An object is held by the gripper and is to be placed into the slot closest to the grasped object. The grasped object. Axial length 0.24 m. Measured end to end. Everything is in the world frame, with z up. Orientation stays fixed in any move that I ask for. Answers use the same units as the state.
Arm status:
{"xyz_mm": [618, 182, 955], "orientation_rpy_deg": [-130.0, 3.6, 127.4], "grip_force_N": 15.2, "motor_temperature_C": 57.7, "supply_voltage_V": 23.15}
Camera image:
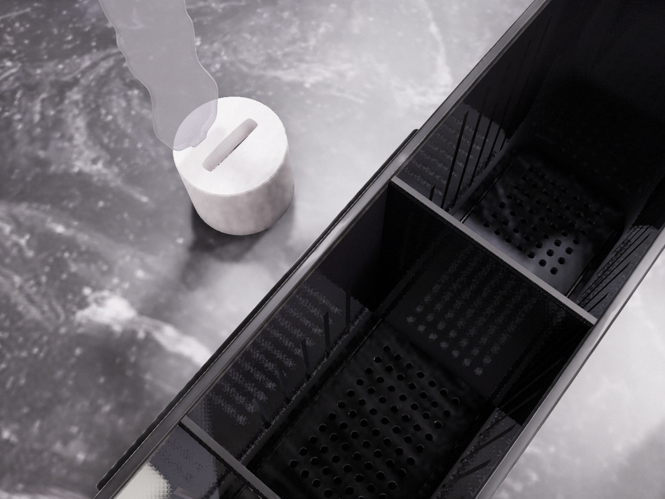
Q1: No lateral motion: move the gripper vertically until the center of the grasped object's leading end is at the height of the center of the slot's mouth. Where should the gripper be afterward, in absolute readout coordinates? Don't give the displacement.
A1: [618, 182, 954]
